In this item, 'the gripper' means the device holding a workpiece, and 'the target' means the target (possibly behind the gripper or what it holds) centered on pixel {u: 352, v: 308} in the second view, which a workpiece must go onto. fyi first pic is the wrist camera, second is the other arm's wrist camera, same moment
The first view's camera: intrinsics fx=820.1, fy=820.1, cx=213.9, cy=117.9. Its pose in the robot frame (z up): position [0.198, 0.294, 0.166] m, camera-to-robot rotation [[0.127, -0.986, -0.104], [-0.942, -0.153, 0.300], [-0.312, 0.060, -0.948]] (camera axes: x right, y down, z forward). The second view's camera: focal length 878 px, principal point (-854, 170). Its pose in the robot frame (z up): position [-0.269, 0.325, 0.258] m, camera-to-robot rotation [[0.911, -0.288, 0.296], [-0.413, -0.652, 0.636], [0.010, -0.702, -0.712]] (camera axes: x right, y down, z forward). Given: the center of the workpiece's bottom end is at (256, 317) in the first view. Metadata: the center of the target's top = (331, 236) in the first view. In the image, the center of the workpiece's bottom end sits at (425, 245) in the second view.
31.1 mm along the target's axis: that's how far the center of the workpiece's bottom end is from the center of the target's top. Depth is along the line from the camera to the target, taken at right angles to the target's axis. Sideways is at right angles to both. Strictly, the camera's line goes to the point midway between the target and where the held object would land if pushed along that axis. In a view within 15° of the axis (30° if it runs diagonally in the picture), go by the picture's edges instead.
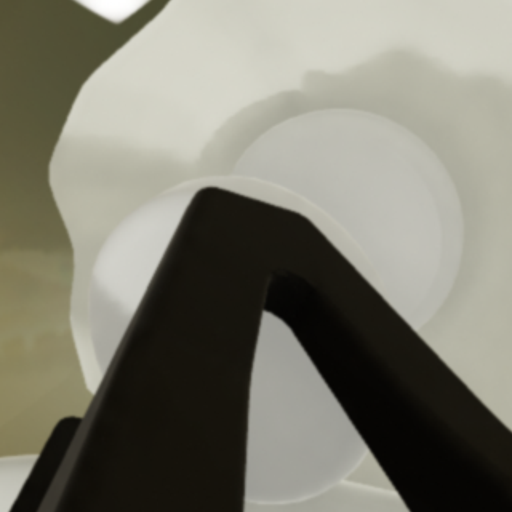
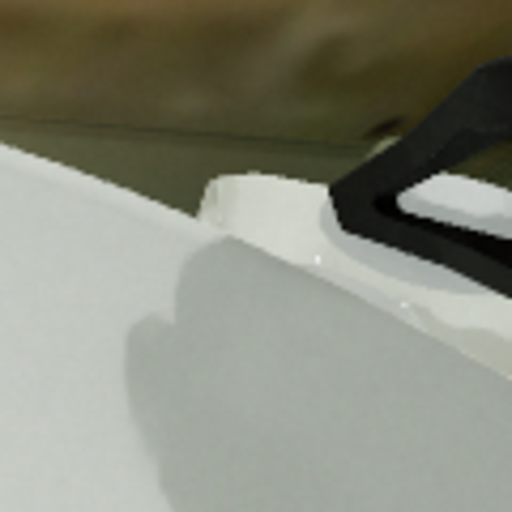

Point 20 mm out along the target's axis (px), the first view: (308, 262)
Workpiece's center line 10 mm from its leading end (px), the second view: (447, 222)
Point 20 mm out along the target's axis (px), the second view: (415, 271)
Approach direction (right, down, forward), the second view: [-0.01, 0.70, 0.71]
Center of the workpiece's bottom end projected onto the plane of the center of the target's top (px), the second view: (326, 305)
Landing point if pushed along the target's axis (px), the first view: (302, 266)

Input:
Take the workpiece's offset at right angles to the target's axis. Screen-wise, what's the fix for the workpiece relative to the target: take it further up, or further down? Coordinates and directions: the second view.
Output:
Take it further down on the screen.

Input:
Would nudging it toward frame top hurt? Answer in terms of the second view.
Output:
Yes

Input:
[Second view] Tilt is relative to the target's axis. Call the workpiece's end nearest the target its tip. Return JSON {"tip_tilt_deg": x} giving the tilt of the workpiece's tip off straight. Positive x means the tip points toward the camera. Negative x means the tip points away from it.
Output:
{"tip_tilt_deg": -12}

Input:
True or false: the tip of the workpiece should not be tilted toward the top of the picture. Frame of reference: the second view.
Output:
False

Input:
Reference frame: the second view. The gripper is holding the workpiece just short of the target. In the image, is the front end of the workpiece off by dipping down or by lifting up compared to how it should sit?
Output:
down

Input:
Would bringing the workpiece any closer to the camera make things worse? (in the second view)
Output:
Yes
